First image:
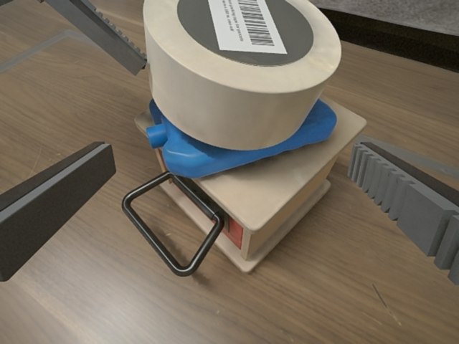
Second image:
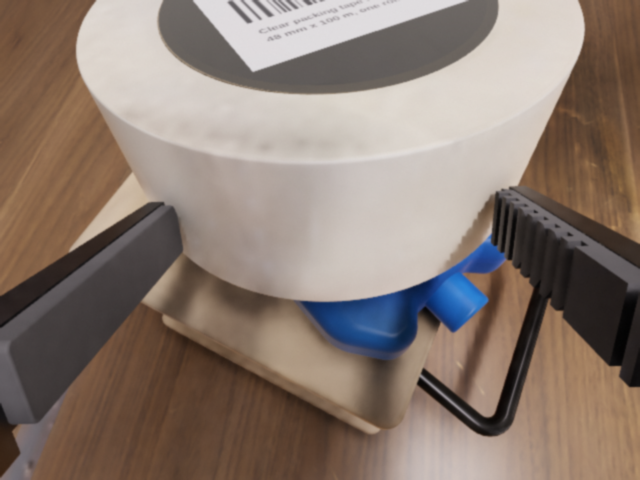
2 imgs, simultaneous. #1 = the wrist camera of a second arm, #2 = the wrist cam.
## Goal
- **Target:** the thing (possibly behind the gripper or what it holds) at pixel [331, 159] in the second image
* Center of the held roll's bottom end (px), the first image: (231, 84)
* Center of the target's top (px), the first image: (239, 102)
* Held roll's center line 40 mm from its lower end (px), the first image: (244, 32)
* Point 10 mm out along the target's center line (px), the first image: (239, 92)
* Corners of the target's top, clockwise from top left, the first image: (147, 90), (289, 59), (337, 115), (169, 162)
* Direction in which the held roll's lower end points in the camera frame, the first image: [-0.18, 0.51, 0.84]
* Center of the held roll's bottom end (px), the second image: (330, 147)
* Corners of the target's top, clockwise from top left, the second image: (156, 114), (304, 25), (538, 213), (371, 362)
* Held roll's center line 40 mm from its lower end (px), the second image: (326, 29)
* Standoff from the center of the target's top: 15.1 mm
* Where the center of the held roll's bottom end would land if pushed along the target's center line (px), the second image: (331, 173)
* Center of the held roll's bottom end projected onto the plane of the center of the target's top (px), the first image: (231, 100)

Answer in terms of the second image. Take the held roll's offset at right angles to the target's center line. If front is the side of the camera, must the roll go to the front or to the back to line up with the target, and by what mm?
To the back, 6.3 mm.

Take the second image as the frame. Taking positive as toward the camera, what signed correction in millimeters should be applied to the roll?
-6.3 mm

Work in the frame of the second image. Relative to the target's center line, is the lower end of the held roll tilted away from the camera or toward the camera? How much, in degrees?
Toward, 11 degrees

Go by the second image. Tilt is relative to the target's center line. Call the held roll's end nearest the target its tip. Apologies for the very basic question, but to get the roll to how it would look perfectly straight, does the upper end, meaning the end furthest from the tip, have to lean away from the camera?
No

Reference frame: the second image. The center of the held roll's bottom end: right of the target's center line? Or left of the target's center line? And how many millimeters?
Left, 0.2 mm

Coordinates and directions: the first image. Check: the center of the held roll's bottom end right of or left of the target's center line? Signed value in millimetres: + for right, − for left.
-6.0

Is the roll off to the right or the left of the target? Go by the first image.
It's off to the left.

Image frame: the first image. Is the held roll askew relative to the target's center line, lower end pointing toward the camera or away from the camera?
Away
